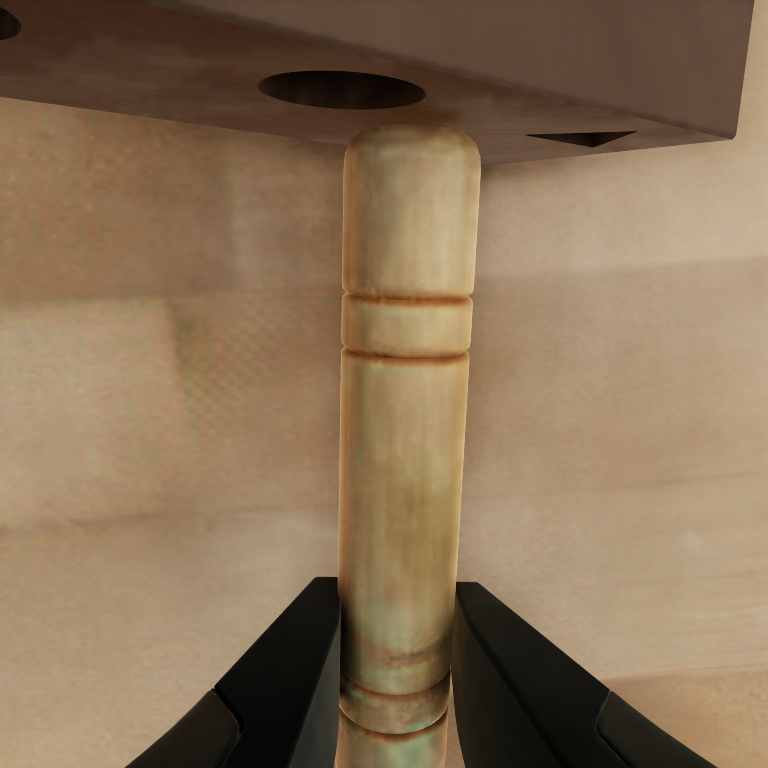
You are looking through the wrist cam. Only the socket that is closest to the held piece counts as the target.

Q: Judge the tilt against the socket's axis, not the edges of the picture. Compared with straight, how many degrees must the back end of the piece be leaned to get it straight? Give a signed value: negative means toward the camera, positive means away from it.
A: -2°

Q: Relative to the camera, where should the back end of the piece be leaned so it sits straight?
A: Toward the camera

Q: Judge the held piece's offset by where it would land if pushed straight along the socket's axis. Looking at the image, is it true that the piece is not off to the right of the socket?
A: No

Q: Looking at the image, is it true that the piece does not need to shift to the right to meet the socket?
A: Yes

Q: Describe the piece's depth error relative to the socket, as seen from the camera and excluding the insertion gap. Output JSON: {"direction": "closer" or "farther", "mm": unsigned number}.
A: {"direction": "farther", "mm": 10.1}

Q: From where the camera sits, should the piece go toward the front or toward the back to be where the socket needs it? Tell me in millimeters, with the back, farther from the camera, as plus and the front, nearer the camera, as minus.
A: -10.1 mm

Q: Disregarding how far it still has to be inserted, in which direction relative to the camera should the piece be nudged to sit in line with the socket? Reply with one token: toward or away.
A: toward
